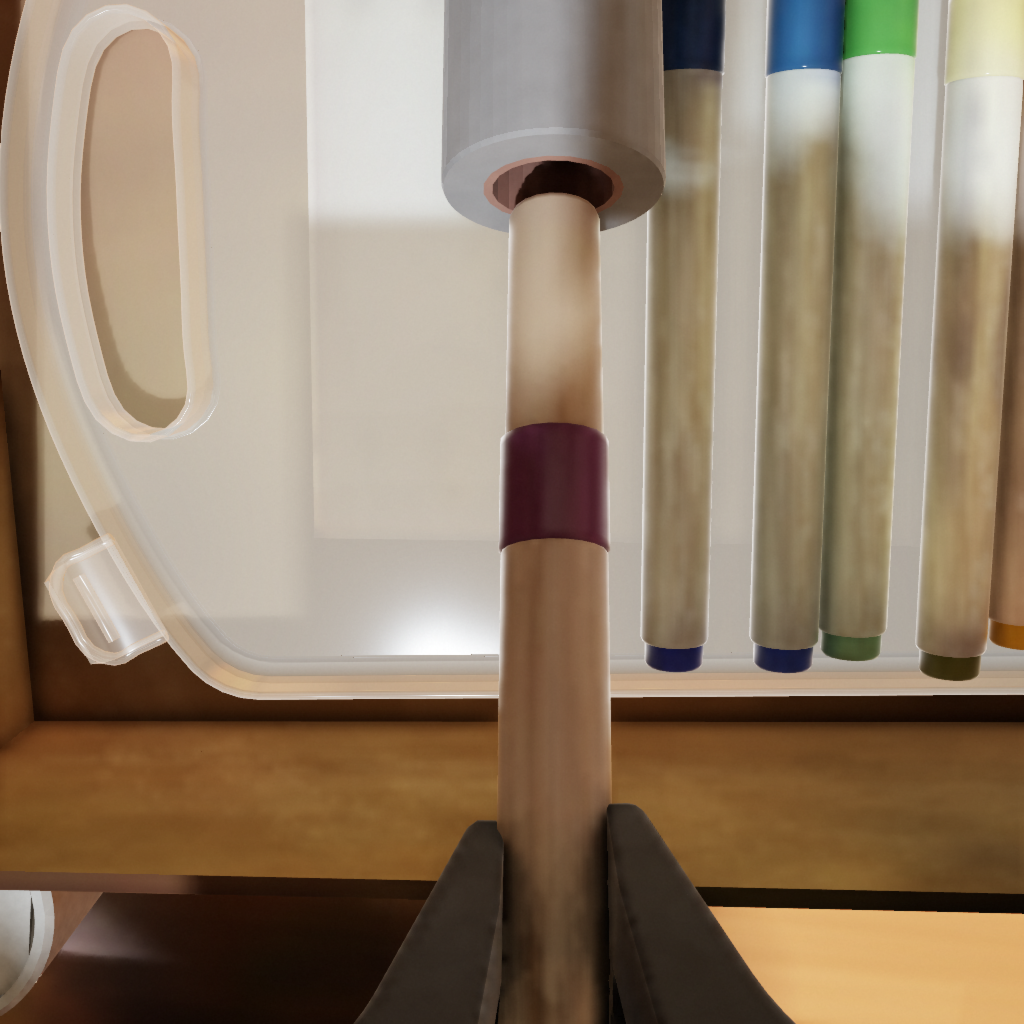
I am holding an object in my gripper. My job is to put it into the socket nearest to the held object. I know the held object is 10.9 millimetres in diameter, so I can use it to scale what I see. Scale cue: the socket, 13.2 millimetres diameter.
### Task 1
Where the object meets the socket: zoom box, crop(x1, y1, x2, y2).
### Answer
crop(260, 20, 890, 650)
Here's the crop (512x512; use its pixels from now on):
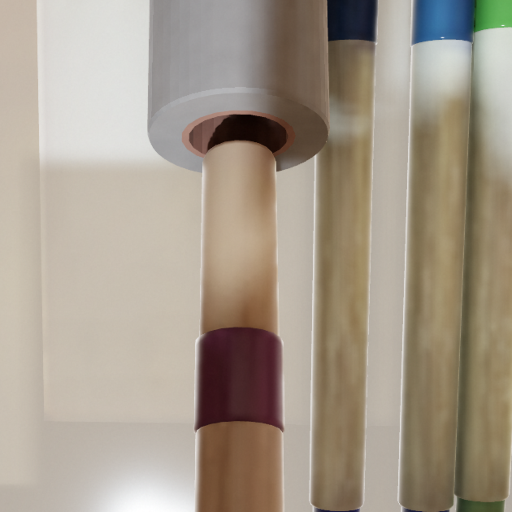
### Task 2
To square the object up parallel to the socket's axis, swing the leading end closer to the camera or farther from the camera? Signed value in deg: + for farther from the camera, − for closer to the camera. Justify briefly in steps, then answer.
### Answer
If it were straight, the object would be seen about 64° from end-on
It's seen about 58° from end-on
Its rear end leans 64 - 58 = 6° closer to the camera, so its leading end points farther from the camera
So: -6
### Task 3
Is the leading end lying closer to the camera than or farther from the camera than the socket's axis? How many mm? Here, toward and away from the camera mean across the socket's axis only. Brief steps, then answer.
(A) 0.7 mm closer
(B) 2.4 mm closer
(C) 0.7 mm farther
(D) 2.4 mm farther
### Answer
Leading end at (239, 157), socket at (238, 138)
Gap along the axis ≈ 3.1 mm
Pushed straight in, it lands at (239, 135)
Its miss has a component of 2.6 px closer to the camera
Scale that way ≈ 3.48 px/mm
Offset = 2.6 / 3.48 = 0.7 mm
So: A
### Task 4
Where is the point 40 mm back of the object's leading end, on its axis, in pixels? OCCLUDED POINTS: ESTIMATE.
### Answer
(239, 449)
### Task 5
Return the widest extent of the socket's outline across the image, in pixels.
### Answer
99 px
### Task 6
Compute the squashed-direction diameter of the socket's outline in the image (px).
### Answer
46 px
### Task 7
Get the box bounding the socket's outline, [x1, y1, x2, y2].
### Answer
[189, 114, 287, 160]
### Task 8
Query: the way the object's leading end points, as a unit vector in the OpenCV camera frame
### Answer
[0.01, -0.95, 0.30]
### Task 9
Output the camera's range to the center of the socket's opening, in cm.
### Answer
13.4 cm
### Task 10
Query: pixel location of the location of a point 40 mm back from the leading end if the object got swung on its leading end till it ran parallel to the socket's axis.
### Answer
(239, 456)
